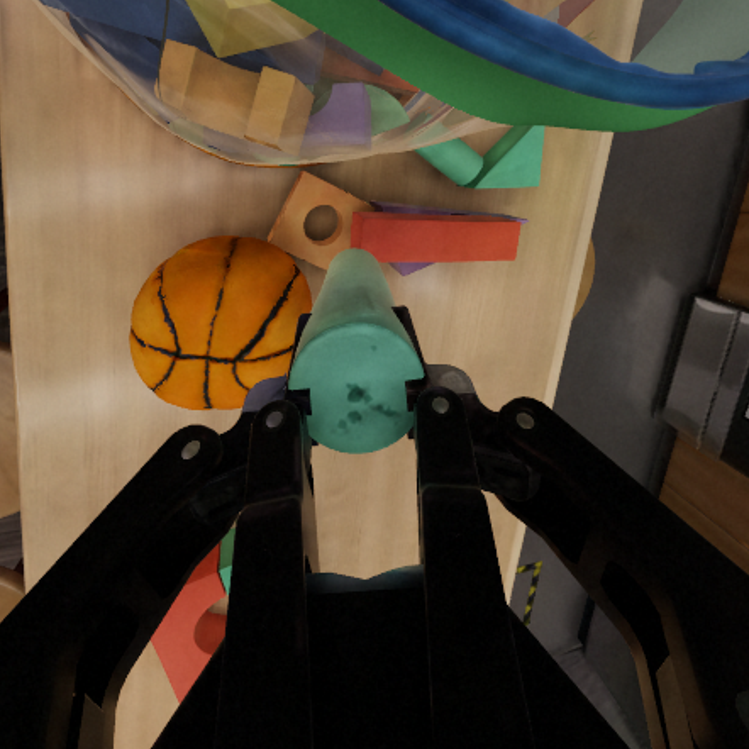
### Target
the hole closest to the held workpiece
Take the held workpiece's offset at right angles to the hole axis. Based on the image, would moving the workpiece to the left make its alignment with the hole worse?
No
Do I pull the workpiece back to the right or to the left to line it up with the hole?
left
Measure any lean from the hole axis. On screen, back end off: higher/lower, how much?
Higher, 7°
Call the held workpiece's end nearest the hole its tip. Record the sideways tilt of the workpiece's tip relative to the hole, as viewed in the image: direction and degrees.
Right, 15°
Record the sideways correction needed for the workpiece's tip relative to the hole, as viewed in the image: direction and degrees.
Left, 15°
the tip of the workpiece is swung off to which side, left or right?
right
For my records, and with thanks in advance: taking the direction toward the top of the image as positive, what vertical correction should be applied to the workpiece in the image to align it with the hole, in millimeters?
+16.7 mm
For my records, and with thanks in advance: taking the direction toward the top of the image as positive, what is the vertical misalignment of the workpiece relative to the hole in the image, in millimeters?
-16.7 mm
